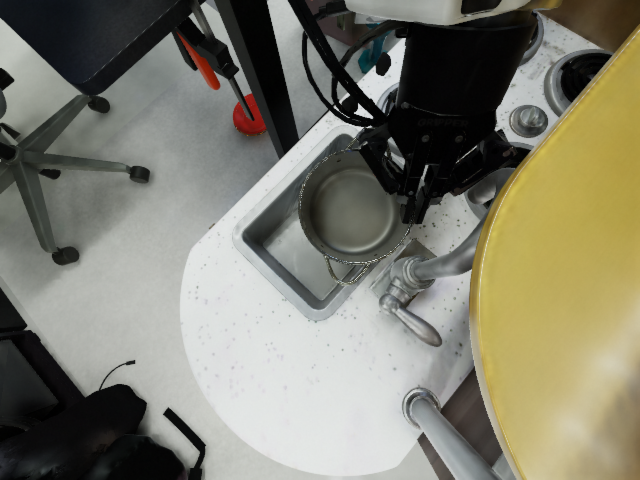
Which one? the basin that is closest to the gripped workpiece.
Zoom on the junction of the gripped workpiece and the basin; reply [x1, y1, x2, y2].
[150, 0, 540, 390]
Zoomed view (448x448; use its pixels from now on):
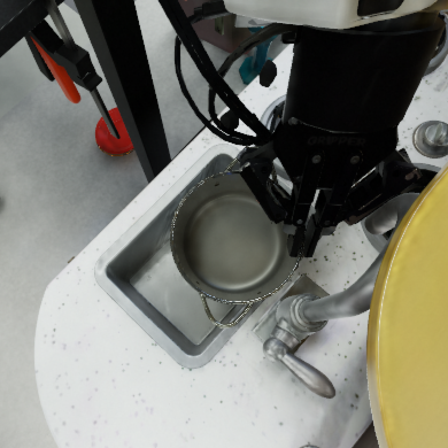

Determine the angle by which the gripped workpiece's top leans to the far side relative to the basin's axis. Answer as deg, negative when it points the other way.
-14

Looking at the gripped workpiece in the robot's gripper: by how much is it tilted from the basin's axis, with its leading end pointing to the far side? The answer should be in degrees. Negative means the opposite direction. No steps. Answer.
14

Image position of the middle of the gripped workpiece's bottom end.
[233, 242]

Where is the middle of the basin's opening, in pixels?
[208, 247]

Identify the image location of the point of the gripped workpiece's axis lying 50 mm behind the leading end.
[236, 238]

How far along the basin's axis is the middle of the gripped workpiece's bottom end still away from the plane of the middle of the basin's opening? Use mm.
Hard to tell from this far: roughly 15 to 55 mm. A closer look would help.

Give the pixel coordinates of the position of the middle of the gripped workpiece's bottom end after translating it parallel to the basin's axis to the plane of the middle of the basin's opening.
[232, 248]

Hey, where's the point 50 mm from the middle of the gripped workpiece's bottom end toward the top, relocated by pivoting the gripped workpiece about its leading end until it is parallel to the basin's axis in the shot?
[236, 227]
